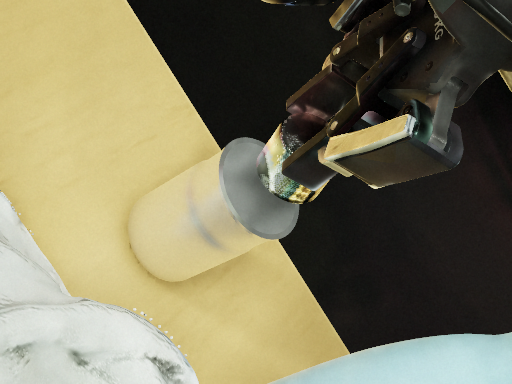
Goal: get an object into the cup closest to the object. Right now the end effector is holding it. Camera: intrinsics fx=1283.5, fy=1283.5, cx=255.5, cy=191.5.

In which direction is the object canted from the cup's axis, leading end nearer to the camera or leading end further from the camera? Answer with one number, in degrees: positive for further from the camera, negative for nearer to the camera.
9

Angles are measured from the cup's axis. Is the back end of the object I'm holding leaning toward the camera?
Yes.

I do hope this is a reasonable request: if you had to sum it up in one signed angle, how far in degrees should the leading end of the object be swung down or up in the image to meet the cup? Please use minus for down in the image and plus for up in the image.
+19°

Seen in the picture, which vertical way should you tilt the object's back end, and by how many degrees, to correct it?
Down, 19°

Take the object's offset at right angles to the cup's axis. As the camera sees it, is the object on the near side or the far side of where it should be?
the far side
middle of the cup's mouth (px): (259,188)
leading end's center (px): (288,175)
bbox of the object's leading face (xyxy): [255, 146, 320, 204]
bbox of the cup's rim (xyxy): [222, 143, 294, 234]
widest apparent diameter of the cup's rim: 97 px
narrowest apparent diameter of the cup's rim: 63 px
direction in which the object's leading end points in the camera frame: [-0.39, 0.57, 0.72]
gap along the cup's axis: 15.6 mm
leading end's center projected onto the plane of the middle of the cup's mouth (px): (268,185)
